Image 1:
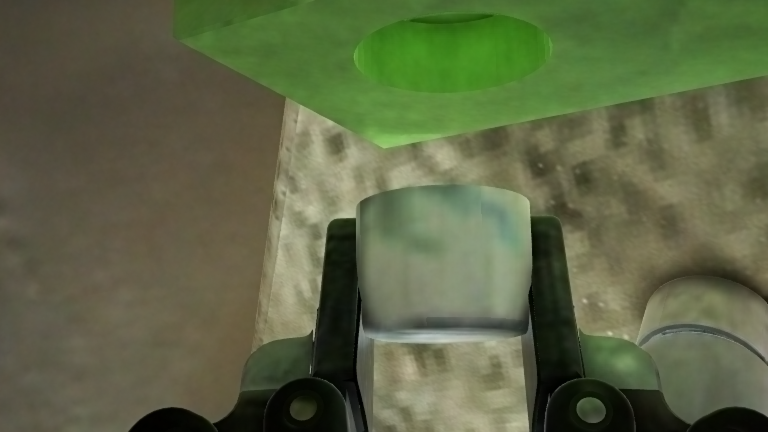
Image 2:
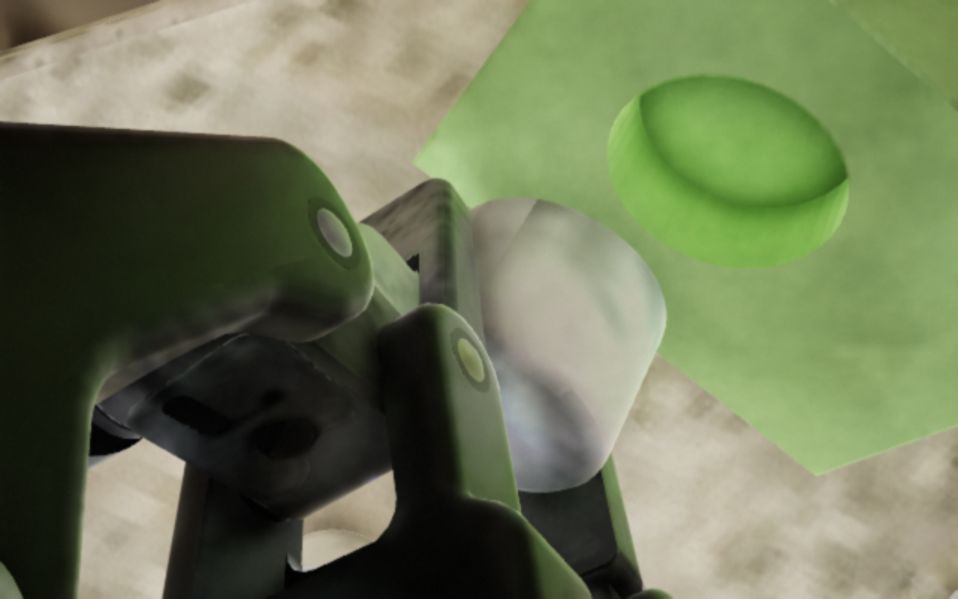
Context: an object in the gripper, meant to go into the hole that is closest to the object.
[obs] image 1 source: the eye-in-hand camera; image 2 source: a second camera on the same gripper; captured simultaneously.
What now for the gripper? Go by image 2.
Move the object 13.0 mm right and 10.4 mm towards the camera. Then slide it straight in.
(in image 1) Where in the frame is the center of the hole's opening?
(452, 56)
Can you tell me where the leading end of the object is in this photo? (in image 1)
(442, 207)
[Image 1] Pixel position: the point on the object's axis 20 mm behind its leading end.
(445, 320)
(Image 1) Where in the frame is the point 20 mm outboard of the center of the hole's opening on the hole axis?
(456, 173)
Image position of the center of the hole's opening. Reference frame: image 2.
(721, 178)
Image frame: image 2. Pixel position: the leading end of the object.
(553, 289)
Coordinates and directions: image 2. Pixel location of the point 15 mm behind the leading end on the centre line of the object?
(506, 372)
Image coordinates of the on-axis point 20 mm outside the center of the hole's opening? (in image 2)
(674, 280)
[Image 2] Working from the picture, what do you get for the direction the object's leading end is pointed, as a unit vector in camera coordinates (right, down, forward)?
[0.43, -0.69, 0.59]
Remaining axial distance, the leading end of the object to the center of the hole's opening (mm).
21.6 mm
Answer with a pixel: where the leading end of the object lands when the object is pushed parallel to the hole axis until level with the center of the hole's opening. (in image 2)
(611, 186)
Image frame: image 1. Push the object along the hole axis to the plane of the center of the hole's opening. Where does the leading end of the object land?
(438, 93)
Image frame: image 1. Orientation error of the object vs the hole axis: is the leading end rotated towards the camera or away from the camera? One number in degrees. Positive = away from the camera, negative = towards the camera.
0
